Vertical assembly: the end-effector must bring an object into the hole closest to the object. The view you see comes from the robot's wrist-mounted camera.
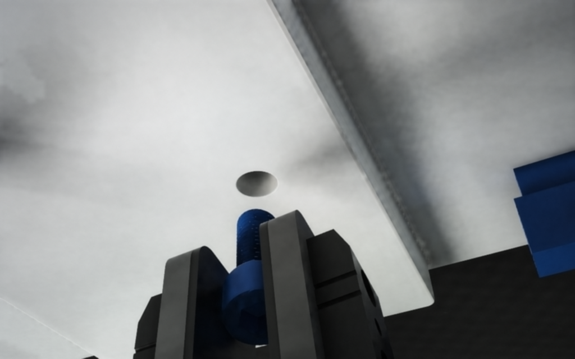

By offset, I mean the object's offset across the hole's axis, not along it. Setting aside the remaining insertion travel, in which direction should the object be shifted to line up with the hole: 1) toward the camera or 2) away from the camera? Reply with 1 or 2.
2
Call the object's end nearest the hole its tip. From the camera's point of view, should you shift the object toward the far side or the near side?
The far side
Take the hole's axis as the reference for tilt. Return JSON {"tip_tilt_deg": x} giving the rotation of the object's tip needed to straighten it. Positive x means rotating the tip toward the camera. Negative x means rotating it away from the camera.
{"tip_tilt_deg": 20}
